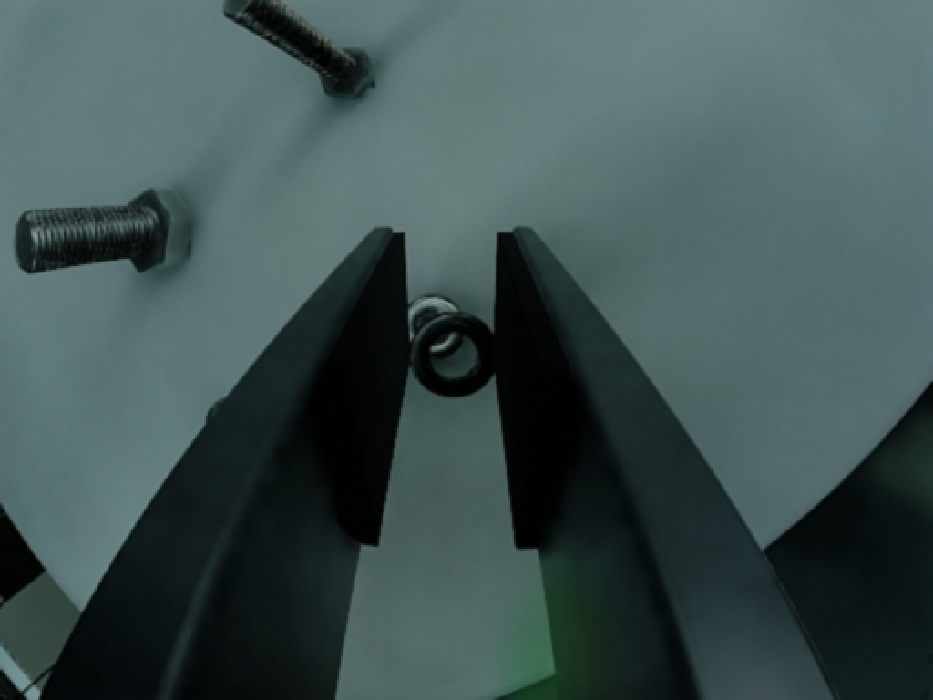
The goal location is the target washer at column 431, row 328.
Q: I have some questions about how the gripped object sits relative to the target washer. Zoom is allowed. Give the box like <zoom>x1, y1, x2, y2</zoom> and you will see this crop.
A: <zoom>330, 190, 590, 450</zoom>
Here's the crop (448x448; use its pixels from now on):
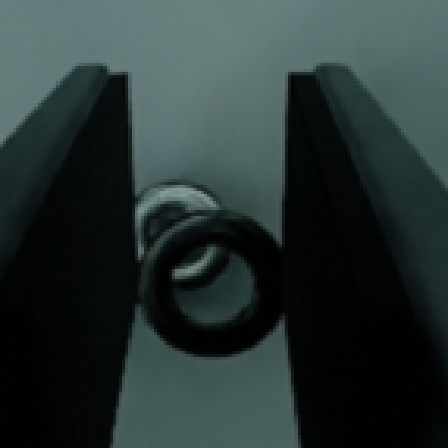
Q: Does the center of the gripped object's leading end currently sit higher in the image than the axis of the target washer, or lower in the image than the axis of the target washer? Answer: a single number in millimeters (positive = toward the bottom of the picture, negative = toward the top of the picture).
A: -1
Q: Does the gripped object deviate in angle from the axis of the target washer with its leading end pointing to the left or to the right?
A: Left
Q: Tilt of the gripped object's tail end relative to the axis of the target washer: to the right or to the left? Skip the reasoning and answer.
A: Right
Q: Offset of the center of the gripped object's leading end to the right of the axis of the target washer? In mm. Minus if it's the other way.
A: 13
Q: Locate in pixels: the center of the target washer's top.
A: (175, 238)
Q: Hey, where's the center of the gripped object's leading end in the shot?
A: (212, 282)
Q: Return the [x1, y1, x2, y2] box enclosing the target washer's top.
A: [121, 181, 231, 293]
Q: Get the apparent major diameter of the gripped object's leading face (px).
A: 151 px
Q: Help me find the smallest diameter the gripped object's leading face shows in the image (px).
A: 145 px
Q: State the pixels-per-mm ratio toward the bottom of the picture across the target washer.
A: 5.7
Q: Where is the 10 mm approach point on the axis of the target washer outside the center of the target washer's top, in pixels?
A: (160, 250)
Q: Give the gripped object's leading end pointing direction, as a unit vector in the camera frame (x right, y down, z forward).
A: [-0.01, -0.25, 0.97]
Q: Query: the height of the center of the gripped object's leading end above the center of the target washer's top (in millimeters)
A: 32 mm
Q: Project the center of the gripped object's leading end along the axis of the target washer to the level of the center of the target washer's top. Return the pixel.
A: (249, 234)
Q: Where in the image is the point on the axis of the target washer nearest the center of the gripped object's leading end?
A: (118, 285)
